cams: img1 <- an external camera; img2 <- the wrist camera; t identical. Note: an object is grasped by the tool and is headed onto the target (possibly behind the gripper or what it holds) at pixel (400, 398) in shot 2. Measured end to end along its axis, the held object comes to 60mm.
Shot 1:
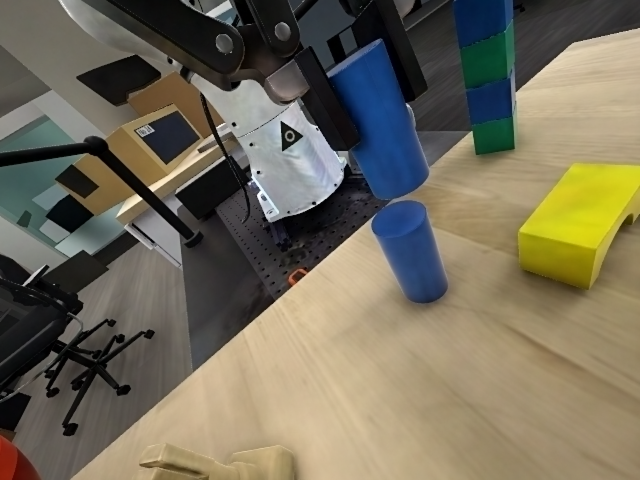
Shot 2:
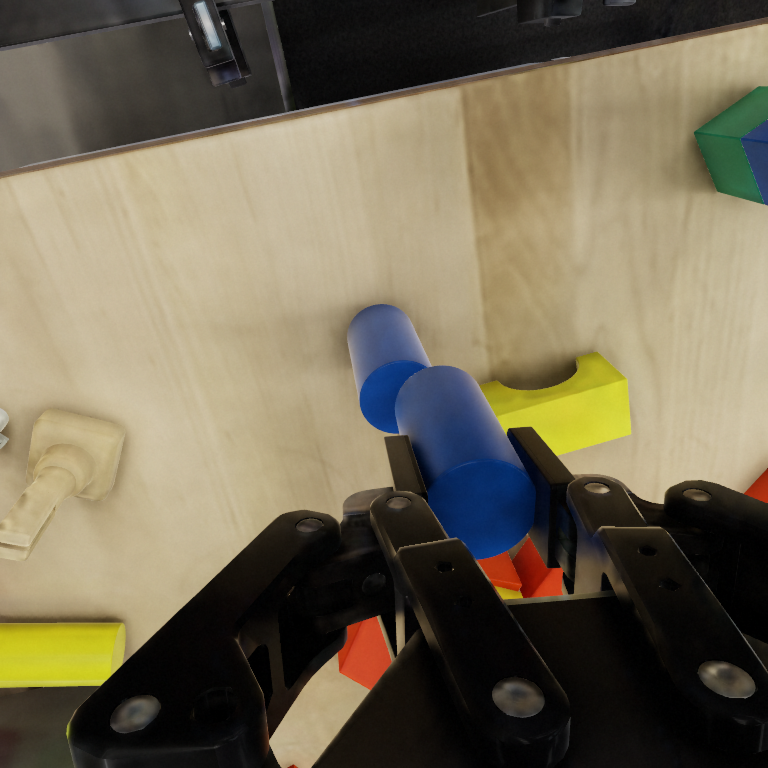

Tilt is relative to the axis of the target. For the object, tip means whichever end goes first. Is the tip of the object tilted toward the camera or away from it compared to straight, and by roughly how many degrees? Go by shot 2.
Away from the camera, 4°
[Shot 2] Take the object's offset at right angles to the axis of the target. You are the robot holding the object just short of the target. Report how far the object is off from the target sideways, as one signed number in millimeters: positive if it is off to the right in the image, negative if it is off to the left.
+11 mm
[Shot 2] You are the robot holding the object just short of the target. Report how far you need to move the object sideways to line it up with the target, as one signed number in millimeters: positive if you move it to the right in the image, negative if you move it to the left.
-11 mm
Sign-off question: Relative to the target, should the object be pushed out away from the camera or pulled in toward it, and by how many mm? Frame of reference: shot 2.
Out away from the camera, 1 mm
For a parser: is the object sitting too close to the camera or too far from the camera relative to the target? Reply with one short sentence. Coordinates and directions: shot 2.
It is too close to the camera.
